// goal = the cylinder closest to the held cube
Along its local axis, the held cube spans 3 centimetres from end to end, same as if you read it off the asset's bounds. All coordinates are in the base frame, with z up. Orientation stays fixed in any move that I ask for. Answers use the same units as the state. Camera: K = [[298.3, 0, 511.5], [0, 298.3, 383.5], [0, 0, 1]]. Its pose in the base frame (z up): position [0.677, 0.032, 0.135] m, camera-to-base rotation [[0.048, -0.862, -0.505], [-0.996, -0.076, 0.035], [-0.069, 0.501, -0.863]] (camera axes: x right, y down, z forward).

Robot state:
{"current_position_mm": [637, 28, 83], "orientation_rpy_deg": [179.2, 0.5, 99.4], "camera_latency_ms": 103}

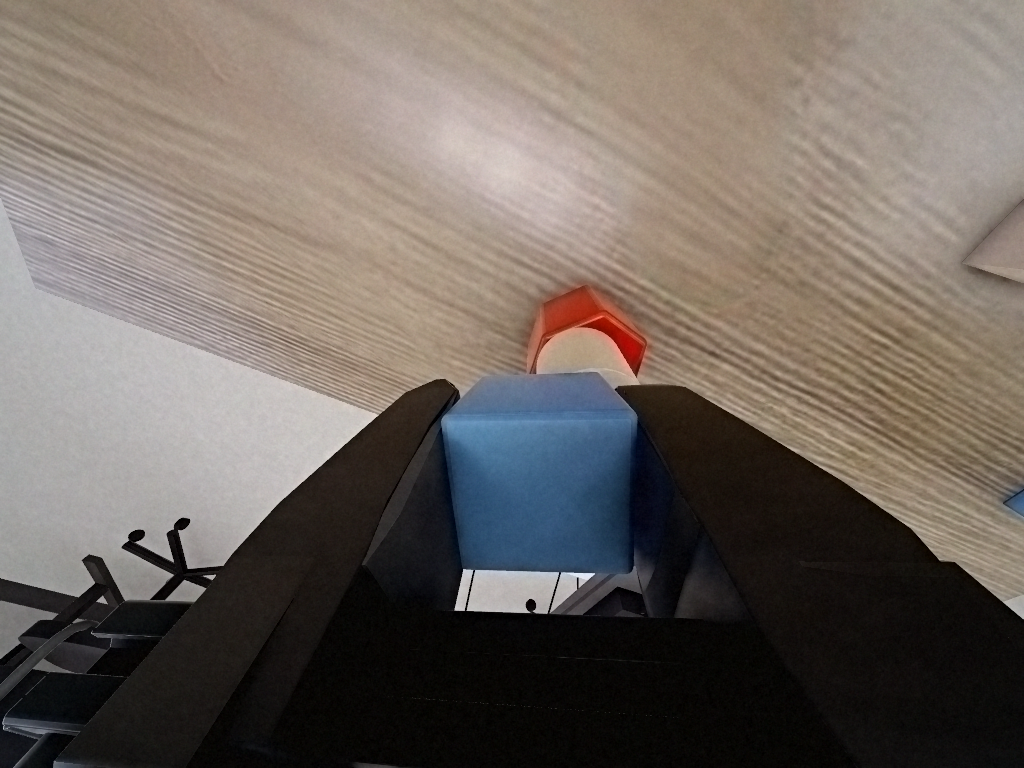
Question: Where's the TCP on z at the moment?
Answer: 83

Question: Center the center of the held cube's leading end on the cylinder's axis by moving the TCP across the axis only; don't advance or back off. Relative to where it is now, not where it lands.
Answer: [1, -13, 0]

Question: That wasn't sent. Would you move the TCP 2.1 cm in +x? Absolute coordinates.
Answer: [658, 28, 83]
